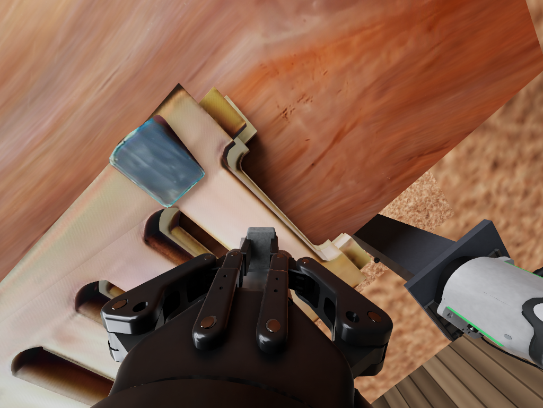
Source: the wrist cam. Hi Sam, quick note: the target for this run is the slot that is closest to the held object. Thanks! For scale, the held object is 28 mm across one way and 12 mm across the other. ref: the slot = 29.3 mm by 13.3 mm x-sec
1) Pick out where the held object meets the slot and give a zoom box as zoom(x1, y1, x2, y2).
zoom(210, 200, 310, 300)
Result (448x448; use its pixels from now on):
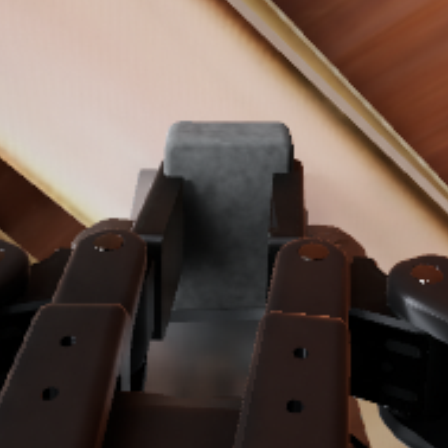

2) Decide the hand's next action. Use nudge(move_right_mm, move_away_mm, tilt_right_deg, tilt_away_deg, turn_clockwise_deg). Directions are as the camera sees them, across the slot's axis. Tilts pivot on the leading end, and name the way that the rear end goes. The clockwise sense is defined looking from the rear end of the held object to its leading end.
nudge(0.1, -0.5, 0, 1, -1)

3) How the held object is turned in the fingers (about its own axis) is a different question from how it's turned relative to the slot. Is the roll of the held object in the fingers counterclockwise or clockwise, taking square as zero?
Counterclockwise

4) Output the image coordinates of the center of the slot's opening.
(226, 302)

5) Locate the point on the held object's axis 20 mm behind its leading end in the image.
(227, 219)

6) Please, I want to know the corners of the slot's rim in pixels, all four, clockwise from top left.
(164, 287), (285, 283), (292, 318), (161, 323)

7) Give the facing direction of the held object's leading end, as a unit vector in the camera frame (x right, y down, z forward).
[-0.03, 0.97, 0.23]

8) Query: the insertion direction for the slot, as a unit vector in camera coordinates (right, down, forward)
[-0.03, 0.98, 0.22]

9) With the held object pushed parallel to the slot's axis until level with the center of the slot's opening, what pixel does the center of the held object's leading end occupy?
(226, 301)

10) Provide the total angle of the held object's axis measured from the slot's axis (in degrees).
1
